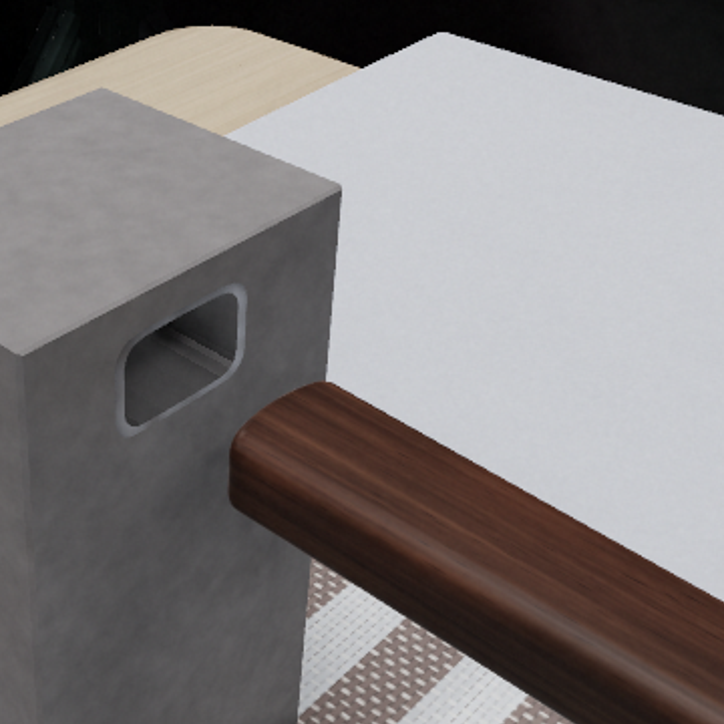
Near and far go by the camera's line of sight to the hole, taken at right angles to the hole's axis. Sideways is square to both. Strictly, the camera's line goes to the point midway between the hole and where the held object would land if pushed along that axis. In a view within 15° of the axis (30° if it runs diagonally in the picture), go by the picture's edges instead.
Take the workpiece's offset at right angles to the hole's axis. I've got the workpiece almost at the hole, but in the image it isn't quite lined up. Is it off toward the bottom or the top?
bottom
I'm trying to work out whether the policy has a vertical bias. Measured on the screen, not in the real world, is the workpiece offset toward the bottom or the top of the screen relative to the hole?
Bottom
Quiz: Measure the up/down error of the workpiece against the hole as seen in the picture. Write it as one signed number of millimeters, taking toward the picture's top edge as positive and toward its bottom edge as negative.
-2.6 mm
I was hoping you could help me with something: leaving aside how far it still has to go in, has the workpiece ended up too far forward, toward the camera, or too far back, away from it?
back
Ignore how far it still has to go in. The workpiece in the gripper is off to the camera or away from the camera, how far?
Away from the camera, 3.2 mm.
